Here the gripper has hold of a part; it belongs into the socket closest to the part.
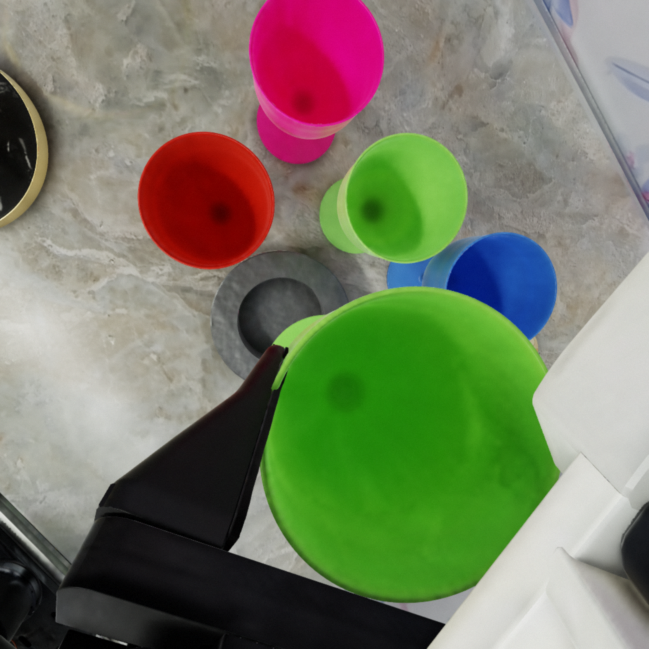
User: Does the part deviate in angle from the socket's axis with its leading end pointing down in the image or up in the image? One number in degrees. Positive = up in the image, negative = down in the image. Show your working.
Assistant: Leading end at (325, 377)
50 mm back along its center line: (339, 387)
If it were straight, that would be at (338, 403)
The difference has a component of 15.7 px up in the image
At about 1.93 px/mm, that's 15.7 / 1.93 = 8.1 mm
Its back end leans asin(8.1 / 50) = 9° that way, so its leading end points down in the image
Answer: -9
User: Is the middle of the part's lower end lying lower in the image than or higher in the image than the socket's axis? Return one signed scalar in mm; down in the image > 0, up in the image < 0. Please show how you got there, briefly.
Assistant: Leading end at (325, 377), socket at (282, 321)
Gap along the axis ≈ 159.2 mm
Pushed straight in, it lands at (302, 331)
Its miss has a component of 9.9 px down in the image
Scale that way ≈ 1.07 px/mm
Offset = 9.9 / 1.07 = 9.3 mm
Answer: +9.3
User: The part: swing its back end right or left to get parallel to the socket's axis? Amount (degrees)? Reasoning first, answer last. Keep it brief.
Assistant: Leading end at (325, 377)
50 mm back along its center line: (339, 387)
If it were straight, that would be at (338, 403)
The difference has a component of 1.2 px right
At about 1.98 px/mm, that's 1.2 / 1.98 = 0.6 mm
Its back end leans asin(0.6 / 50) = 1° that way, so its leading end points left
Answer: left, 1°
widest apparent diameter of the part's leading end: 125 px
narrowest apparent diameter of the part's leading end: 122 px
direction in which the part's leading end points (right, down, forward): [-0.14, 0.00, 0.99]
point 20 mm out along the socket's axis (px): (283, 325)
